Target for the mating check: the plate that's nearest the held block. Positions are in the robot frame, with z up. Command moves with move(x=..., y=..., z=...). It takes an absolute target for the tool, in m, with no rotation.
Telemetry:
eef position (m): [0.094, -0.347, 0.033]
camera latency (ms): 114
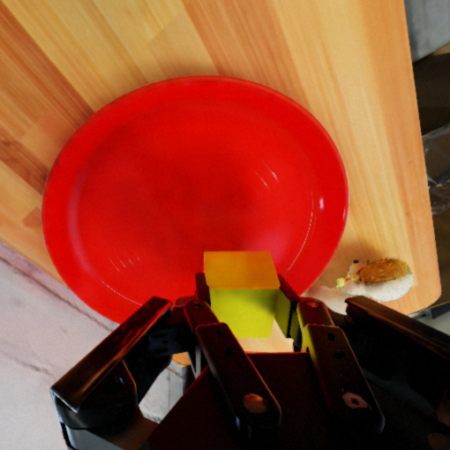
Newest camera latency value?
114 ms
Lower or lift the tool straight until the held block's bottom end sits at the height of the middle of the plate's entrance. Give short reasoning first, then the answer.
Now at [0.094, -0.347, 0.033]
Move by [0.000, 0.000, -0.007]
x: 0.094 + 0.000 = 0.094
y: -0.347 + 0.000 = -0.347
z: 0.033 - 0.007 = 0.026
Answer: move(x=0.094, y=-0.347, z=0.026)
